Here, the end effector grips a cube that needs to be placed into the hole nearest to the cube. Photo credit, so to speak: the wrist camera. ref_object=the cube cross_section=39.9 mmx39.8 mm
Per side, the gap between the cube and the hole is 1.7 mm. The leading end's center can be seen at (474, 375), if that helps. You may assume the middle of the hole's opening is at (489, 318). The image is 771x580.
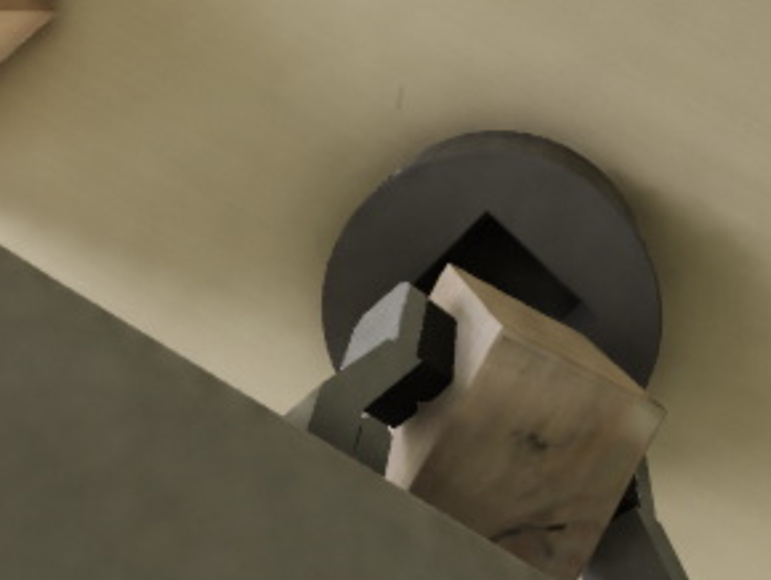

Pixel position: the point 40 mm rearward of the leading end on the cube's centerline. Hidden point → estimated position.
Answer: (534, 470)
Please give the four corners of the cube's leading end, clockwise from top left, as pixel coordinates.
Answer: (447, 262), (582, 334), (499, 484), (354, 421)
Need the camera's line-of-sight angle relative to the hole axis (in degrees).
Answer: 25°
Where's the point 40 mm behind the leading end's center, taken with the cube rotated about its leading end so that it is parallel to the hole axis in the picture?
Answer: (445, 490)
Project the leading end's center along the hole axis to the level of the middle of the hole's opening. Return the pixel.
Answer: (487, 321)
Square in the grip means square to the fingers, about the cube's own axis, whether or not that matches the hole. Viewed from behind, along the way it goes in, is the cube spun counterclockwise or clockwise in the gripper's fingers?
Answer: counterclockwise
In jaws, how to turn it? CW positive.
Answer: +8°
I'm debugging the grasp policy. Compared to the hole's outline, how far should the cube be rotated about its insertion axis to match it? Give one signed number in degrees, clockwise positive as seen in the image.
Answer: 11°
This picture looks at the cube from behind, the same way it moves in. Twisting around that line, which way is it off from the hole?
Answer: Counterclockwise.
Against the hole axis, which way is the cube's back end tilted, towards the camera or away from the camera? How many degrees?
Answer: Towards, 9°
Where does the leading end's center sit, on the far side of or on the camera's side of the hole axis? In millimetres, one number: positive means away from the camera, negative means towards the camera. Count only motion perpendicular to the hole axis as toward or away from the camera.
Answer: 0.7
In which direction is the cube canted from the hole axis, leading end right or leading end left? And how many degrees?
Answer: Left, 21°
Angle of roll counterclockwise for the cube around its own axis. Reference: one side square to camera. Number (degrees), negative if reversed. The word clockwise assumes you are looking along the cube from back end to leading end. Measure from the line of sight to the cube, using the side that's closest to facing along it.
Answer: 28
